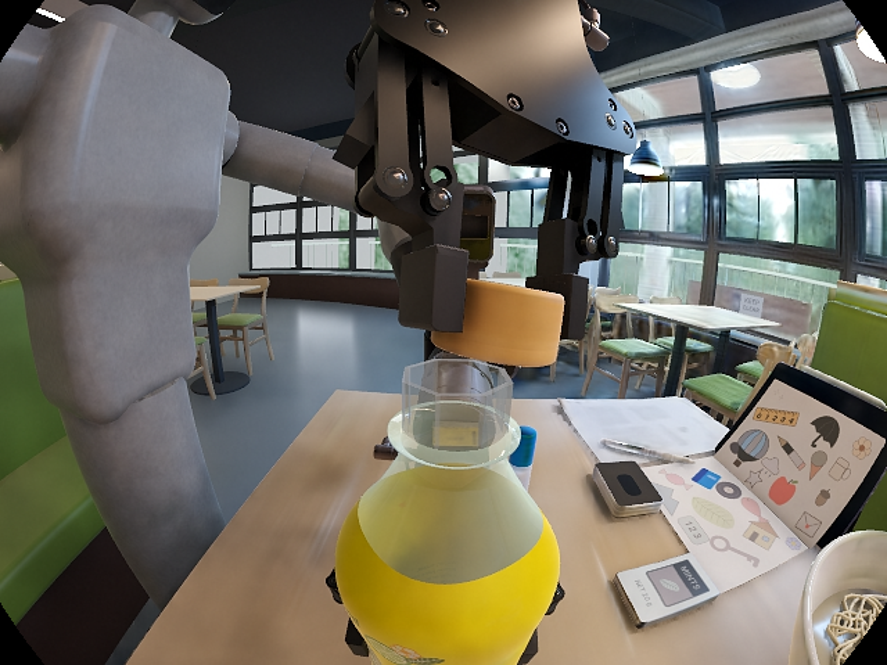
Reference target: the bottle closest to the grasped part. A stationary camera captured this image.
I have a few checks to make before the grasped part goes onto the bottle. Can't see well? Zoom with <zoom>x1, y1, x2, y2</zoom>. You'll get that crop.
<zoom>330, 180, 620, 470</zoom>
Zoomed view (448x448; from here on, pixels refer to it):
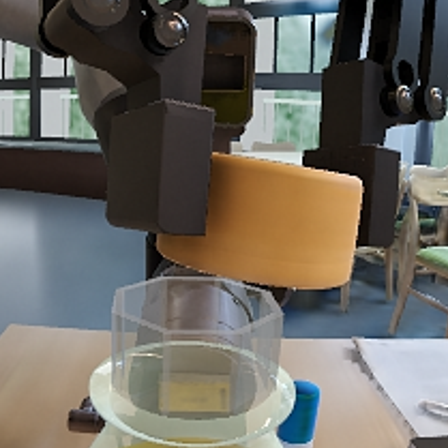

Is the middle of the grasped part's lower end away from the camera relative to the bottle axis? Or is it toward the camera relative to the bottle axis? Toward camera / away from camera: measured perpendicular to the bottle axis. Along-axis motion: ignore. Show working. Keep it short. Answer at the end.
Leading end at [252, 262], bottle at [195, 301]
Gap along the axis ≈ 3.8 mm
Pushed straight on, it lands at [250, 284]
Its miss has a component of 19.4 px away from the camera
Scale that way ≈ 2.09 px/mm
Offset = 19.4 / 2.09 = 9.3 mm
Answer: Away

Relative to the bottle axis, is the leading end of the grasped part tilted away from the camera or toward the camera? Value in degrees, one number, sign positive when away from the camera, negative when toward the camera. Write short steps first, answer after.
If it were straight, the grasped part would be seen about 74° from end-on
It's seen about 80° from end-on
Its top leans 80 - 74 = 6° away from the camera, so its leading end points toward the camera
Answer: -6

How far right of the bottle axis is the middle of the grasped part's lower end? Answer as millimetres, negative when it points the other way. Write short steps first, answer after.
Leading end at [252, 262], bottle at [195, 301]
Gap along the axis ≈ 3.8 mm
Pushed straight on, it lands at [250, 284]
Its miss has a component of 54.0 px right
Scale that way ≈ 6.46 px/mm
Offset = 54.0 / 6.46 = 8.4 mm
Answer: 8.4

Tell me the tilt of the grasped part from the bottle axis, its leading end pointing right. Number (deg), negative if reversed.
-6

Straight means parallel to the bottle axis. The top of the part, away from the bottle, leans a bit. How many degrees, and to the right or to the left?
6° to the right
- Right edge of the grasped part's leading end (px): [346, 277]
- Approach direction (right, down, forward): [-0.03, 0.97, 0.23]
